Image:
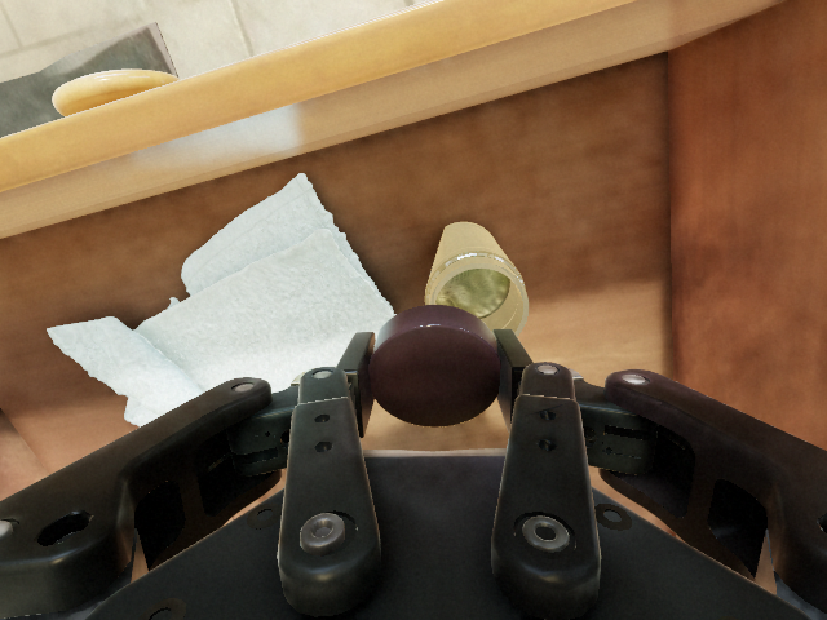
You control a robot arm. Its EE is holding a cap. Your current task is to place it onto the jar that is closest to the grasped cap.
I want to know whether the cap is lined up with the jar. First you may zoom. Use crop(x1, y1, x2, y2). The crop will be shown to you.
crop(190, 140, 550, 500)
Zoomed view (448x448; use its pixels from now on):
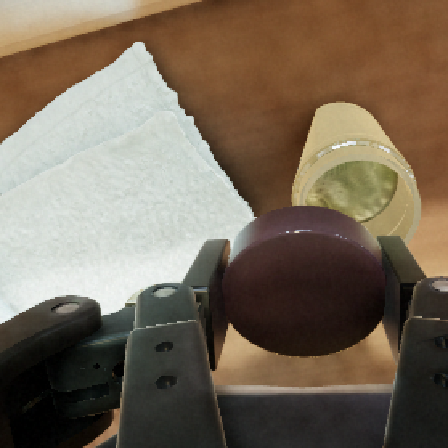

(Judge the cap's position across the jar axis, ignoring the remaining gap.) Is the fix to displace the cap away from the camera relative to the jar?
No

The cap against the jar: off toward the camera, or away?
away

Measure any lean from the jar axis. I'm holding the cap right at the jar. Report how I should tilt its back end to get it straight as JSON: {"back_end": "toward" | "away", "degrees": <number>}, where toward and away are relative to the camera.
{"back_end": "toward", "degrees": 11}

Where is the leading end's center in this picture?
x=303, y=271

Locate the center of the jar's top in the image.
x=358, y=213

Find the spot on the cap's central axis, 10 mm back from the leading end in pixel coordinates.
x=304, y=295

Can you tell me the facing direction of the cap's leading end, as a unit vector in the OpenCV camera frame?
[0.03, -0.53, 0.85]

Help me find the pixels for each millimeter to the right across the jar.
3.3

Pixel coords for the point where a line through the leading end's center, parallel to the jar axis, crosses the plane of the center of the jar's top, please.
x=303, y=241

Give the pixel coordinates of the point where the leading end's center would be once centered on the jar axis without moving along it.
x=366, y=241

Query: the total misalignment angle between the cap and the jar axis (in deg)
11°
